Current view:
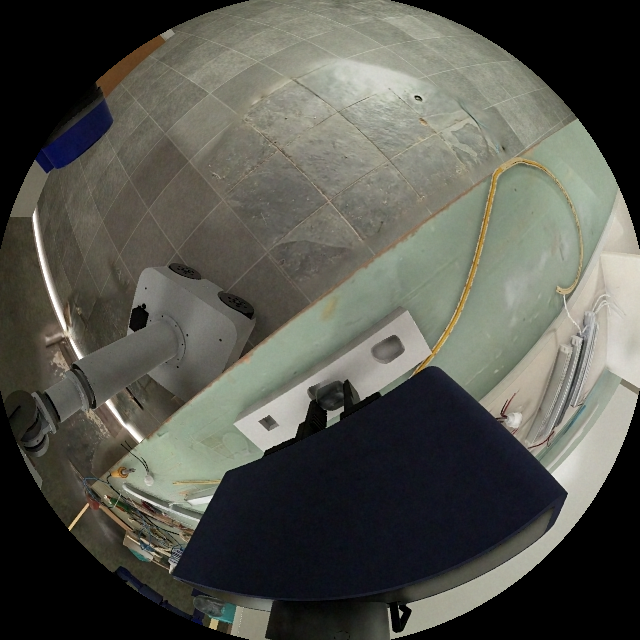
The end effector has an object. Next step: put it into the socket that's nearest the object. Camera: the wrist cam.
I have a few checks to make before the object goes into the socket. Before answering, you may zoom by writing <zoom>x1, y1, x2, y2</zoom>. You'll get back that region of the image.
<zoom>270, 330, 370, 430</zoom>
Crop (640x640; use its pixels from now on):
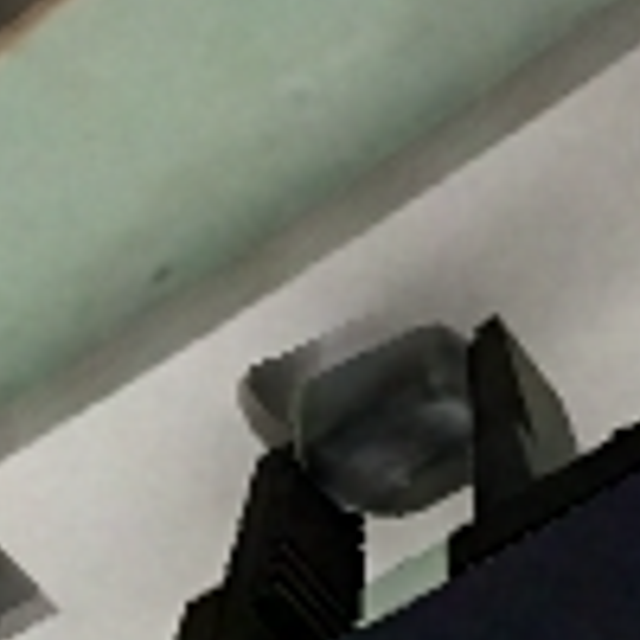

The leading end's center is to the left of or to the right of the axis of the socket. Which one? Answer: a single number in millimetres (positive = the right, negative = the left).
7

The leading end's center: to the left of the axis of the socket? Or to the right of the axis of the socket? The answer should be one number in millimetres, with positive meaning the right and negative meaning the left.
7

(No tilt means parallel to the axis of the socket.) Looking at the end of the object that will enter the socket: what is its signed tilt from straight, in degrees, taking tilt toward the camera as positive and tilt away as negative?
6.4°

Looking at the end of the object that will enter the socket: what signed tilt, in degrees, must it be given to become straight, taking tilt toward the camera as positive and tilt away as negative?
-6.4°

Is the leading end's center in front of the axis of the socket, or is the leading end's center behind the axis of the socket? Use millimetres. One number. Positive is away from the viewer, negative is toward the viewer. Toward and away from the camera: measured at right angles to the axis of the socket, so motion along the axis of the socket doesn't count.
-5

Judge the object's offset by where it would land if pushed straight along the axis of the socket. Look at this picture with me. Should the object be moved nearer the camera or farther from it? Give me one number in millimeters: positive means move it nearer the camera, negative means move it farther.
-5 mm

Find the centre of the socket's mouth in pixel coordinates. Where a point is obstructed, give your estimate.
[341, 398]

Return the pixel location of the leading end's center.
[393, 393]

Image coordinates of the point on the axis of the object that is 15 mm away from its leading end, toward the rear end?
[406, 463]

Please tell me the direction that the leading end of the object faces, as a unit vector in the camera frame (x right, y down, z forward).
[-0.07, -0.34, 0.94]

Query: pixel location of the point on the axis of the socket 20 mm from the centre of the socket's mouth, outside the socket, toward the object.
[339, 477]

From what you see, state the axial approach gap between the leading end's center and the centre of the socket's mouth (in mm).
8 mm

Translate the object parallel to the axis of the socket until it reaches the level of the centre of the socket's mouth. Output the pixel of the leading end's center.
[392, 365]

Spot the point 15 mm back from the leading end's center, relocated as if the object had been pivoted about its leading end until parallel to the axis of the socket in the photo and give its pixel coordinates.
[396, 453]
